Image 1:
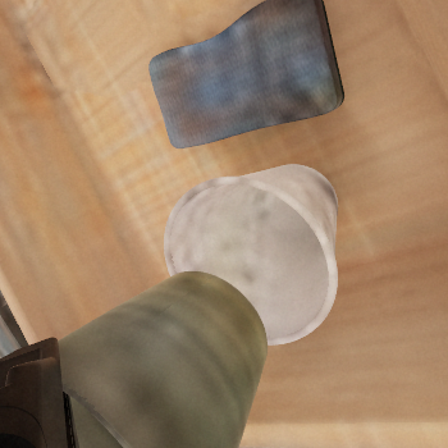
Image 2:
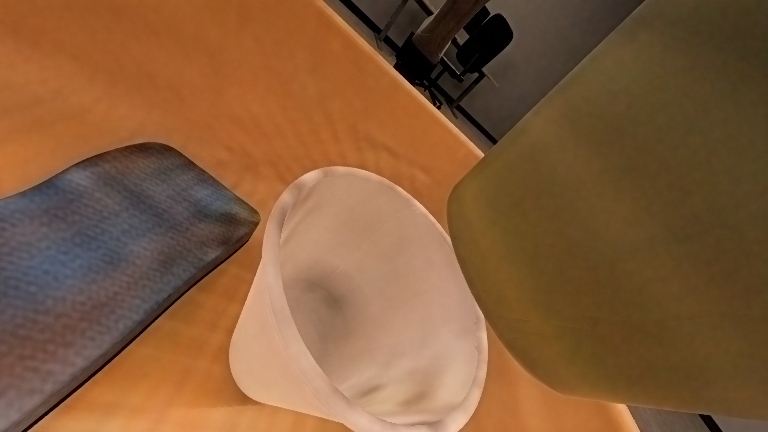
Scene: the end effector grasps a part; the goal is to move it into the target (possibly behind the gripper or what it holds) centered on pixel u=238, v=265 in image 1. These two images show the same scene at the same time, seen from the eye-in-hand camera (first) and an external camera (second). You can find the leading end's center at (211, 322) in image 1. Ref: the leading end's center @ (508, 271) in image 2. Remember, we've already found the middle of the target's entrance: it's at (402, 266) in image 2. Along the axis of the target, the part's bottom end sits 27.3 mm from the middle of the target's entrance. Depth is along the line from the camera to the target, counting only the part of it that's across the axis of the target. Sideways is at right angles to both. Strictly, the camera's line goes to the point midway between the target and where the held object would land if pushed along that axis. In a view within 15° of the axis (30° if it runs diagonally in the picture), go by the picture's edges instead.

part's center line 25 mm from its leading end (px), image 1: (181, 358)
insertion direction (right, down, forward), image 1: [0.56, -0.28, 0.78]
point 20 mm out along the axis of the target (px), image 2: (448, 236)
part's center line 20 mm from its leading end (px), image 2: (596, 237)
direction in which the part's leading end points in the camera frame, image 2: [-0.64, 0.49, 0.59]
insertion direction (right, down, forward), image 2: [-0.62, 0.55, 0.56]
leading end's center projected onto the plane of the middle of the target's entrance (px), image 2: (432, 306)
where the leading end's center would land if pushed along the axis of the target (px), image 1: (235, 293)
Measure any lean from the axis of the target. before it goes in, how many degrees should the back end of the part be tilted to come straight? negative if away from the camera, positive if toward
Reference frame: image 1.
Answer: +4°
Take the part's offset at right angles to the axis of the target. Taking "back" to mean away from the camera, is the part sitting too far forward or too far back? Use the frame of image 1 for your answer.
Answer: too far back
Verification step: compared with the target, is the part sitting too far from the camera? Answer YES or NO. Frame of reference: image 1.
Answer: YES
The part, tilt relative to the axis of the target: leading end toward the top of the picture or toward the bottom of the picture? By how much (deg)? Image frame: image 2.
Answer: 4° up
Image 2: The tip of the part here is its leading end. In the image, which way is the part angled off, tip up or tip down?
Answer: Tip up
